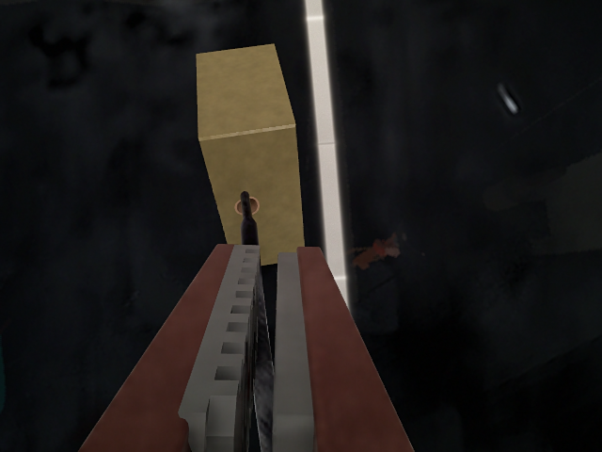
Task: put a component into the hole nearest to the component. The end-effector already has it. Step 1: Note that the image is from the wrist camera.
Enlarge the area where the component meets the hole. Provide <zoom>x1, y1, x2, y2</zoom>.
<zoom>190, 160, 290, 260</zoom>
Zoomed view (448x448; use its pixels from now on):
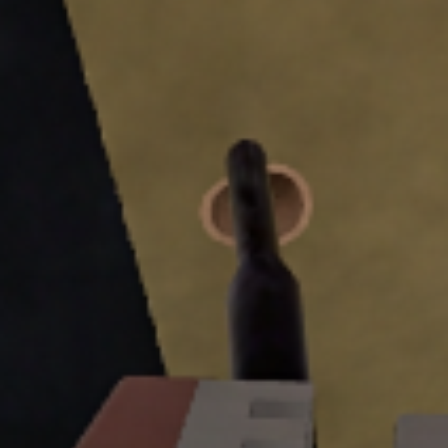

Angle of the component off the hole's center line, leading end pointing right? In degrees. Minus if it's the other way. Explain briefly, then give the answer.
Leading end at (245, 158)
10 mm back along its center line: (264, 297)
If it were straight, that would be at (262, 303)
The difference has a component of 2.5 px right
At about 21.25 px/mm, that's 2.5 / 21.25 = 0.1 mm
Its tail end leans asin(0.1 / 10) = 1° that way, so its leading end points left
Answer: -1

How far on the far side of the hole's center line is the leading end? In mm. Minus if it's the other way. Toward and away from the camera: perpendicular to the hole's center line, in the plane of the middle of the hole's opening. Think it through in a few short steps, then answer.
Leading end at (245, 158), hole at (259, 207)
Gap along the axis ≈ 2.5 mm
Pushed straight in, it lands at (241, 124)
Its miss has a component of 84.0 px to the near side
Scale that way ≈ 13.72 px/mm
Offset = 84.0 / 13.72 = 6.1 mm
Answer: -6.1
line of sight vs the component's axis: 42 deg
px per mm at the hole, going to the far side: 13.2
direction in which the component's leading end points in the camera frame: [-0.18, -0.71, 0.69]
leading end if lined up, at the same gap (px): (263, 240)
